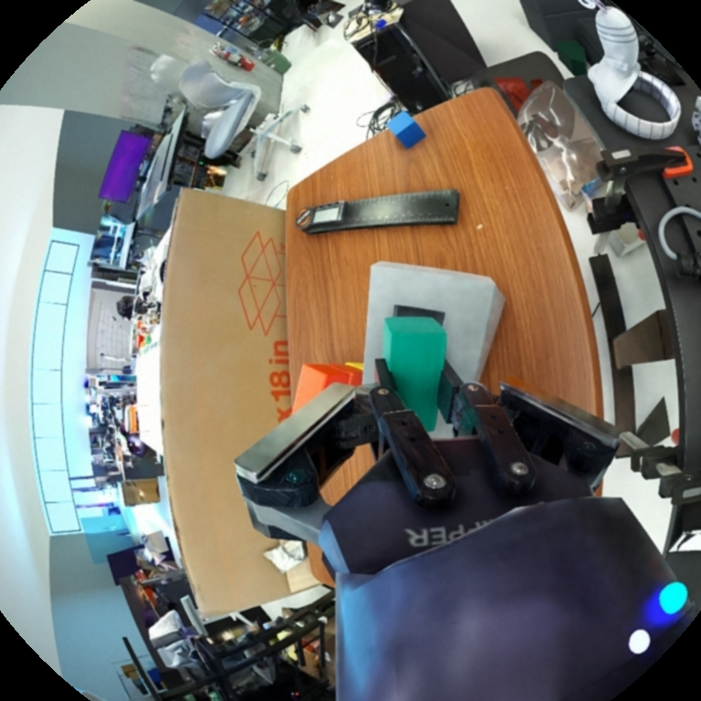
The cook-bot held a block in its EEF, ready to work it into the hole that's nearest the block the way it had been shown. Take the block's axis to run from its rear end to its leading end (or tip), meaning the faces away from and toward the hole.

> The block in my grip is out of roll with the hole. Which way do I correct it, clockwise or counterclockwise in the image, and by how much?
Clockwise, by 4°.
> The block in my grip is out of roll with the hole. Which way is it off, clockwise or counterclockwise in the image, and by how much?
Counterclockwise, by 4°.
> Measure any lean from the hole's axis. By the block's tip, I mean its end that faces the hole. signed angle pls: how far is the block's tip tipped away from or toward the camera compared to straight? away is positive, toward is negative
+6°
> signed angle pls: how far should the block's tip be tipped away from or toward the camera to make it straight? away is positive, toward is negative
-6°
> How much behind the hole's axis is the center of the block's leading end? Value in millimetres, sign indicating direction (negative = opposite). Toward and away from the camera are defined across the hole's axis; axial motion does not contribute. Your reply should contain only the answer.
1.6
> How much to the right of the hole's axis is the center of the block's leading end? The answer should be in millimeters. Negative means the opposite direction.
-2.6
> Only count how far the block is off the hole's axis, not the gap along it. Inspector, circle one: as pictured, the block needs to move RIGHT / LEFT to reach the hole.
Right
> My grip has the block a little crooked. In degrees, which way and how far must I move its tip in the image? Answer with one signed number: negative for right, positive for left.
-18°
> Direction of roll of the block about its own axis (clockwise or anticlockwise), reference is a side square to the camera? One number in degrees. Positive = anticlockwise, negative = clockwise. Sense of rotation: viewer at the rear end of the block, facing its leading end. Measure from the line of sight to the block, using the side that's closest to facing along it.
-24
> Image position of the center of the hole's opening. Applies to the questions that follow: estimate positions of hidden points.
(412, 355)
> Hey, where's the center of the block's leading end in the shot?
(405, 364)
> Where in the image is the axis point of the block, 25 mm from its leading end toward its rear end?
(413, 384)
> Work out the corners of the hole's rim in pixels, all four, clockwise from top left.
(393, 303), (446, 312), (429, 401), (383, 392)
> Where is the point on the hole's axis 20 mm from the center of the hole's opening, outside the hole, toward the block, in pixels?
(408, 369)
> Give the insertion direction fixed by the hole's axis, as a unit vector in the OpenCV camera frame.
[0.31, -0.38, 0.87]
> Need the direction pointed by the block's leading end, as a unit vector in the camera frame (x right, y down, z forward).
[-0.01, -0.37, 0.93]
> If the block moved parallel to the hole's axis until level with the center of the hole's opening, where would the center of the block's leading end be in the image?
(408, 356)
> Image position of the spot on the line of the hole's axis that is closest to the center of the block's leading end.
(410, 363)
